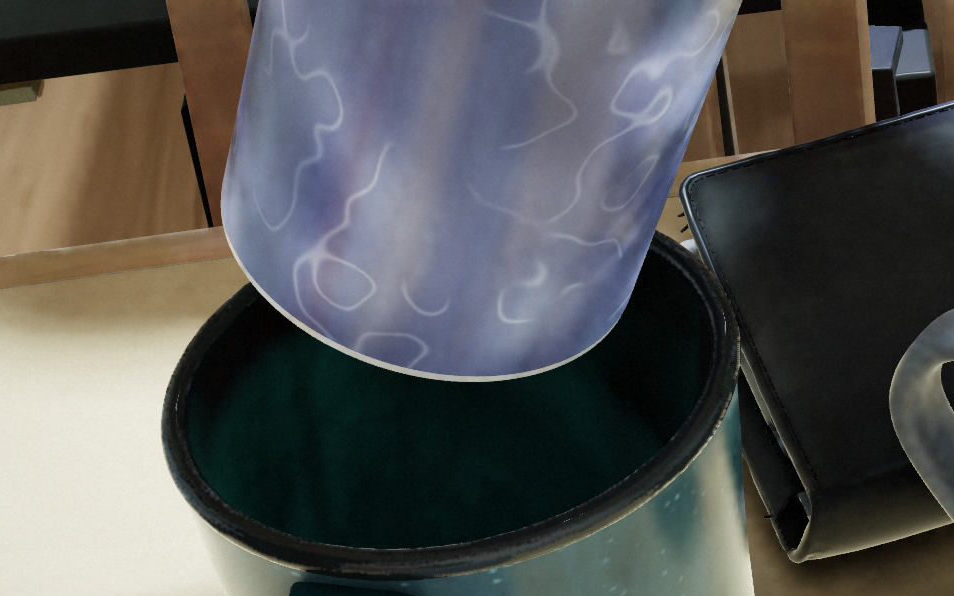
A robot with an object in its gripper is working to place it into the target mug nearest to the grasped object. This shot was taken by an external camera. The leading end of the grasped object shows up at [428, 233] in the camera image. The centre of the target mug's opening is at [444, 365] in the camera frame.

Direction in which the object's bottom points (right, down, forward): [-0.21, 0.71, 0.67]
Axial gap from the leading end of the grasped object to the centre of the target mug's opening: 17.3 mm
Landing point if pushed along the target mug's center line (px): [445, 309]
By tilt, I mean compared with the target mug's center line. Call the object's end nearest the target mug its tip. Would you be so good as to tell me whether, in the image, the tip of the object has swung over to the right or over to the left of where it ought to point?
It has swung 21.2° over to the left.
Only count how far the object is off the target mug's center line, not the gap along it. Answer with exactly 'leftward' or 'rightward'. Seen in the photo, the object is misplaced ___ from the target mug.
rightward
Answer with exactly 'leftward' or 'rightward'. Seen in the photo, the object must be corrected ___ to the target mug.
leftward
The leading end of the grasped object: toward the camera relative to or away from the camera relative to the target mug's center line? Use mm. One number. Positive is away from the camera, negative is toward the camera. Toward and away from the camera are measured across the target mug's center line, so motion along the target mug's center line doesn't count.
16.3
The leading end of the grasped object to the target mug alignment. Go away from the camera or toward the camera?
Toward
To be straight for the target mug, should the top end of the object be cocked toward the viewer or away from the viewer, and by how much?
Away from the viewer, 9.8°
